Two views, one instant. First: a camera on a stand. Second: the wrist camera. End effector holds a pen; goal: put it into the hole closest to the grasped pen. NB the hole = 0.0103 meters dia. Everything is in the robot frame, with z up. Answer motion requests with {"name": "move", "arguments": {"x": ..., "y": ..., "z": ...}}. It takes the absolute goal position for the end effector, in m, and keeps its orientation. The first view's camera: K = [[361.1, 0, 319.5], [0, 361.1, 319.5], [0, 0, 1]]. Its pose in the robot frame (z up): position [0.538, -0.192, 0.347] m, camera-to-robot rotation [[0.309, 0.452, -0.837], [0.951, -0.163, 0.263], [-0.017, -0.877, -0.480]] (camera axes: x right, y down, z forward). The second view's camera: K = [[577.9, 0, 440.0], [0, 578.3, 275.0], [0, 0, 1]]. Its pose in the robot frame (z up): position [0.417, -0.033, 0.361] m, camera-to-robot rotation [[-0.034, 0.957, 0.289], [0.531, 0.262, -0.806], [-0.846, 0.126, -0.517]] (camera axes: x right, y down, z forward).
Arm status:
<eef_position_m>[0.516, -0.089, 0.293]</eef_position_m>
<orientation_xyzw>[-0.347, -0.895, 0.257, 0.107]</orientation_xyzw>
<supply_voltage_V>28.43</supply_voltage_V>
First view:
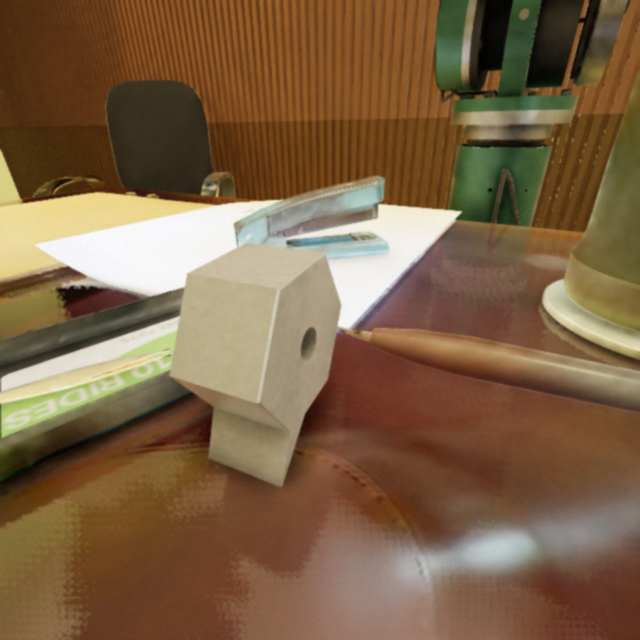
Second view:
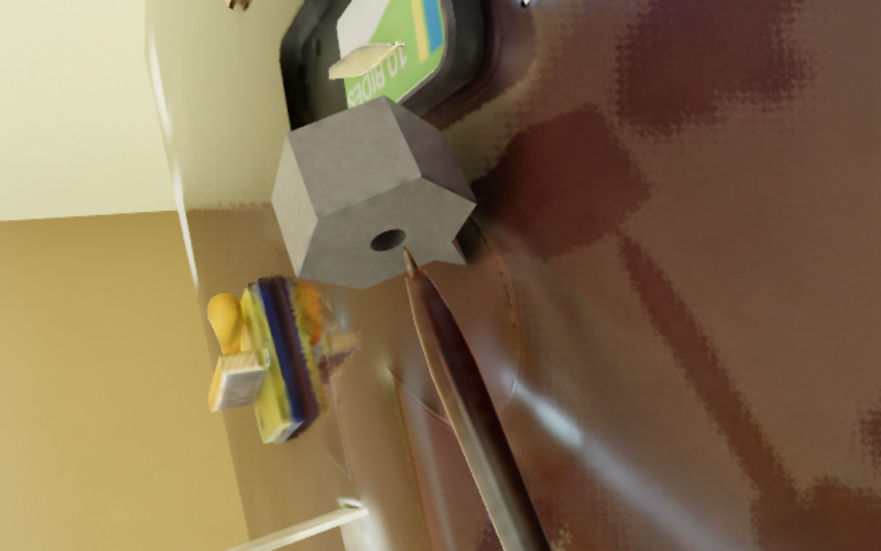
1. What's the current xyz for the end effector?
[0.516, -0.089, 0.293]
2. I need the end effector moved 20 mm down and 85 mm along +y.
{"name": "move", "arguments": {"x": 0.516, "y": -0.004, "z": 0.273}}
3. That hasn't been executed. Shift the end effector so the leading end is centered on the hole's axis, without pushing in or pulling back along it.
{"name": "move", "arguments": {"x": 0.522, "y": -0.095, "z": 0.292}}
